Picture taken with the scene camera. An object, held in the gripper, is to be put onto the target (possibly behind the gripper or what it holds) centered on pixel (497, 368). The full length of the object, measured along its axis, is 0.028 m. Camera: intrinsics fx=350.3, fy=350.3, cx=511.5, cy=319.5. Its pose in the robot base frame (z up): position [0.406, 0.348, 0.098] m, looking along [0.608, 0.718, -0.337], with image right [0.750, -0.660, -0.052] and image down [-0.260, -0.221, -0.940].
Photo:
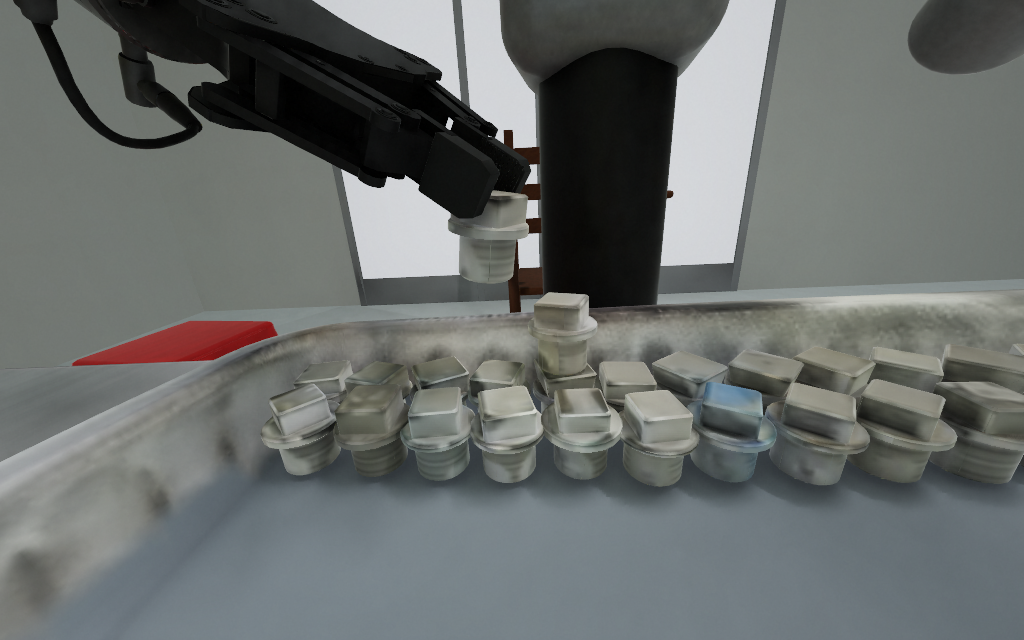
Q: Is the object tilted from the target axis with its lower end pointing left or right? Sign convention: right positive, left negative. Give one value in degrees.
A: -7

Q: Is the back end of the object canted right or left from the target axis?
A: Right

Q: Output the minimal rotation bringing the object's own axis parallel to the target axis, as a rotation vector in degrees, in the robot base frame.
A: [-9, -2, 0]

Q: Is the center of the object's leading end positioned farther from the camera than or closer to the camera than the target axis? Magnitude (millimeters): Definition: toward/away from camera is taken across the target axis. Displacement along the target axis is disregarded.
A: Closer, 4 mm

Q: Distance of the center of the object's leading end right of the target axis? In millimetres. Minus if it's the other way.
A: -2

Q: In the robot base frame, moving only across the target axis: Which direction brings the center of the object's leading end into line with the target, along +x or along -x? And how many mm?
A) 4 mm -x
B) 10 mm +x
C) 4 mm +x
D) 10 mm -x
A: C

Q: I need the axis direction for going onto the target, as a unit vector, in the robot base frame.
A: [0.00, 0.00, -1.00]

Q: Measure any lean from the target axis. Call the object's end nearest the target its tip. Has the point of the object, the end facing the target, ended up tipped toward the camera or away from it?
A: Away from it

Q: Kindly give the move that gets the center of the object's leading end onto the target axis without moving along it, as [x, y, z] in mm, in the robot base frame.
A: [4.1, 2.5, 0.0]
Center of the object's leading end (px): (486, 275)
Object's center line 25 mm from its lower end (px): (490, 203)
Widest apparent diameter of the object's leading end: 54 px
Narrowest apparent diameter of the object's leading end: 17 px
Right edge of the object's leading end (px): (512, 276)
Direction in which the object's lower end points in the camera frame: [-0.08, 0.90, 0.42]
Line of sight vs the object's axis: 72°
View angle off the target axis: 63°
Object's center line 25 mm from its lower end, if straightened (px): (480, 202)
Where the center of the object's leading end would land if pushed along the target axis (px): (493, 374)
